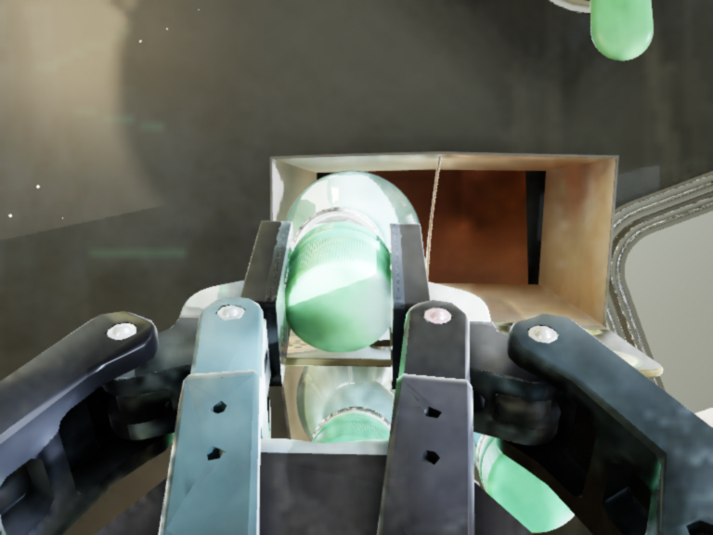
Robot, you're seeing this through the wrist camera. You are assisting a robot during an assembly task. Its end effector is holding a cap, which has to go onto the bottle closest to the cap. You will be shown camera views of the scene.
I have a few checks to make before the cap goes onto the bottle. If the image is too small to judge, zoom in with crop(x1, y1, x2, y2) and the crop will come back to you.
crop(260, 180, 420, 340)
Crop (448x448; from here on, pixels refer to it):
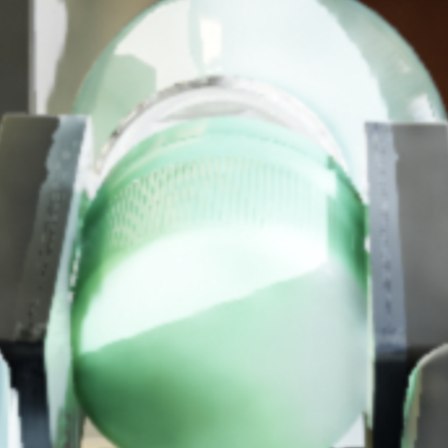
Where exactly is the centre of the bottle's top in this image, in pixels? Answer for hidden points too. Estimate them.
[204, 226]
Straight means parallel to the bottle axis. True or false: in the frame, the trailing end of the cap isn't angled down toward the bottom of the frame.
False
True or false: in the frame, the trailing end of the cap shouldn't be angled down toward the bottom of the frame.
True
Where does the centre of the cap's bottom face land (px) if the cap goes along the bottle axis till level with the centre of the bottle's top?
[235, 233]
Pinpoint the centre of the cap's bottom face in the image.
[228, 241]
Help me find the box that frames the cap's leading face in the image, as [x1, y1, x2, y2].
[86, 115, 371, 359]
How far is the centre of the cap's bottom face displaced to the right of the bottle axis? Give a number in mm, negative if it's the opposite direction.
3
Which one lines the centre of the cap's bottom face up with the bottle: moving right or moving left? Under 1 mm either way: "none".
Left
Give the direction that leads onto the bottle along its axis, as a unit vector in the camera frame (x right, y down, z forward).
[0.06, -0.11, 0.99]
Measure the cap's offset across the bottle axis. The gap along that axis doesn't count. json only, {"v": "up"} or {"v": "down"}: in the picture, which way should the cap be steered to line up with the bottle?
{"v": "up"}
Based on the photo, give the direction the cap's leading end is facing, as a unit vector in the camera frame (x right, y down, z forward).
[0.02, -0.52, 0.86]
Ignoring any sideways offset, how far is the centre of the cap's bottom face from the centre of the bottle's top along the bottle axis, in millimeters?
Hard to tell when looking along the axis: about 0 to 15 mm. A look from the side would settle it.
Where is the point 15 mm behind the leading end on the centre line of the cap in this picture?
[222, 338]
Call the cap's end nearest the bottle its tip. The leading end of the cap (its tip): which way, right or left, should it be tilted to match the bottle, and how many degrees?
Right, 2°
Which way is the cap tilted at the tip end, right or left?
Left
